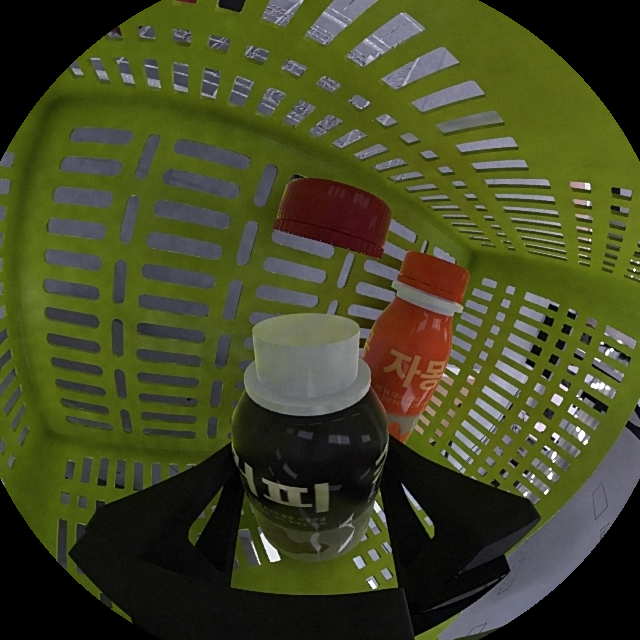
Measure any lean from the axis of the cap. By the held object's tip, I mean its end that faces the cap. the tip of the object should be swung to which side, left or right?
right
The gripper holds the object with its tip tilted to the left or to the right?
The tip is tilted to the left.
